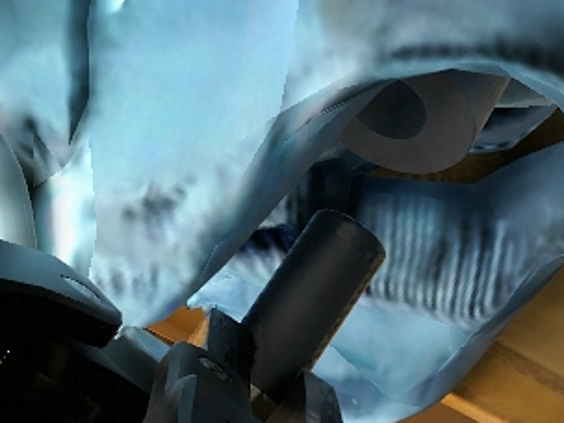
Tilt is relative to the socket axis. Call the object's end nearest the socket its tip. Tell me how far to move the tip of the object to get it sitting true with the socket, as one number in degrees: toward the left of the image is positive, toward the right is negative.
2°
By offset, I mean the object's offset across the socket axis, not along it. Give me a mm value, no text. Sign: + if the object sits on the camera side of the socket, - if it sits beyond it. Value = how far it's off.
2.6
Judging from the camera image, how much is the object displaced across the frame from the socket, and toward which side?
6.8 mm toward the right
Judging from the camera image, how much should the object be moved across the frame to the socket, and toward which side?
6.8 mm toward the left
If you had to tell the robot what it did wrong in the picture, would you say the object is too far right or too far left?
I'd say it's too far right.
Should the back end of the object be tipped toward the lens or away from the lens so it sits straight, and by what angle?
Toward the lens, 15°
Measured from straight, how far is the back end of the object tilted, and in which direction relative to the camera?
15°, away from the camera
